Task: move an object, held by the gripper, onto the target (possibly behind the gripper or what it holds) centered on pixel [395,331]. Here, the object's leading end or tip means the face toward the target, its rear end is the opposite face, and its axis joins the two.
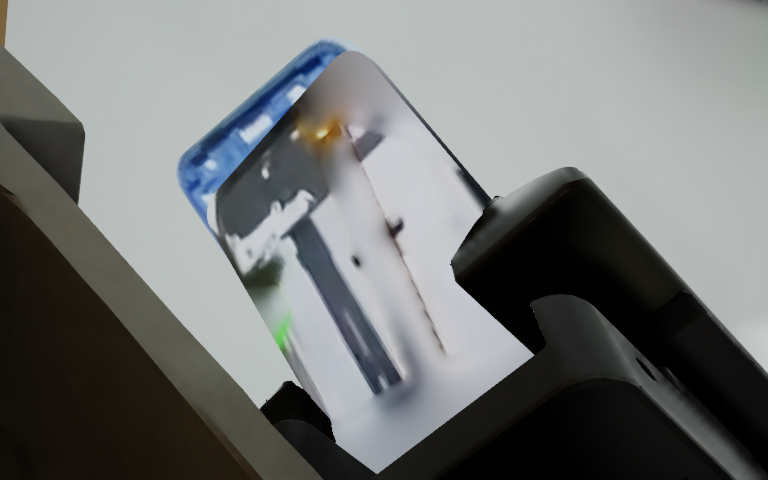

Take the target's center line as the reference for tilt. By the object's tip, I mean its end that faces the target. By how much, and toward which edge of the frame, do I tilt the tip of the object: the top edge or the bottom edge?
15° toward the top edge
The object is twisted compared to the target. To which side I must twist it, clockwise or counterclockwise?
Clockwise
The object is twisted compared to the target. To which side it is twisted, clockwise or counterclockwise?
Counterclockwise
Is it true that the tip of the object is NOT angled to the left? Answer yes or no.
yes
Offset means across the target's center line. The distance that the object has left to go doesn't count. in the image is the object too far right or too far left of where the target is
too far right
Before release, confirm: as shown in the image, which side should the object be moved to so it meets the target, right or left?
Left
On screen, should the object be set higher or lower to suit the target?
lower
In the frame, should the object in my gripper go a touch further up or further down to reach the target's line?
down
